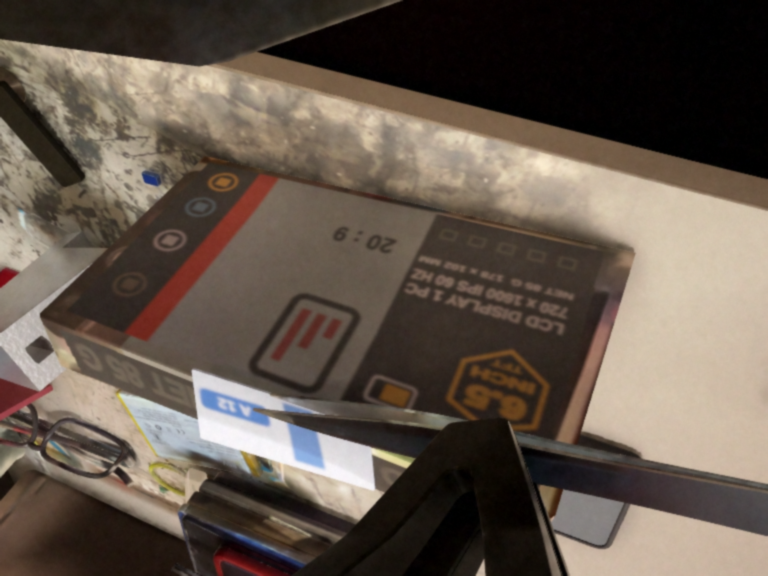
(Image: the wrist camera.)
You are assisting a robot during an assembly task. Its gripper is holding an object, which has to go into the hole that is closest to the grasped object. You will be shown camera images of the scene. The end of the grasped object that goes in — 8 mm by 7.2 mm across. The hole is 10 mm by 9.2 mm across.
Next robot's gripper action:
Roll the object 6 deg counterclockwise, as seen from its rear end. Move the object 3.8 mm towards the camera. Then guide it straight in.
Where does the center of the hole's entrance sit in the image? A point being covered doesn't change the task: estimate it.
(40, 349)
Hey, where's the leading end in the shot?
(262, 401)
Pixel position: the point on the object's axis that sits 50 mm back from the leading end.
(388, 428)
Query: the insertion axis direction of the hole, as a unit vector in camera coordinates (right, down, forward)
[-0.73, -0.04, 0.68]
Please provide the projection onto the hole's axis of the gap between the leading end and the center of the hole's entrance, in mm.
151.1 mm
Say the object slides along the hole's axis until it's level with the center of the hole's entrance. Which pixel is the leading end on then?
(49, 350)
